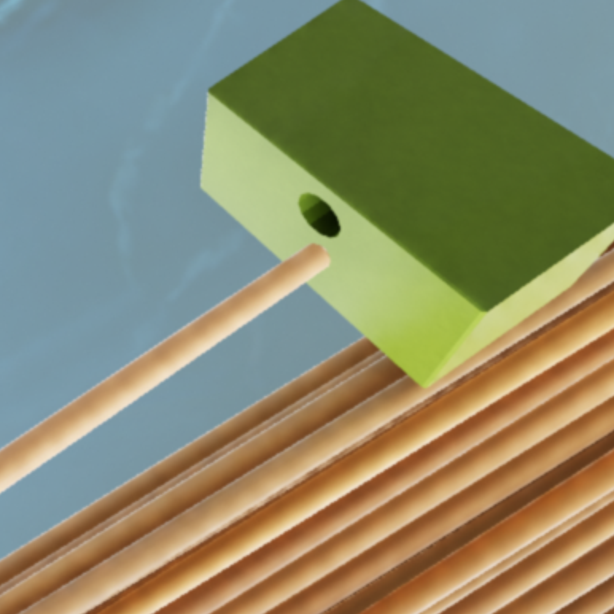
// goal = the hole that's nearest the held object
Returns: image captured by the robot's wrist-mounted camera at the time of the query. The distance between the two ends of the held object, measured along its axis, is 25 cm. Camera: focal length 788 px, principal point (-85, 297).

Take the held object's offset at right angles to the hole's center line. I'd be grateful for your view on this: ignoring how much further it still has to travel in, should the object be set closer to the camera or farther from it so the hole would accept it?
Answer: farther
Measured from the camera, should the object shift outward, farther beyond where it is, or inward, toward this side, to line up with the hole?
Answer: Outward
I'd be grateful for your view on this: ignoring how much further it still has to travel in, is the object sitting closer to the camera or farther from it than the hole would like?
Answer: closer
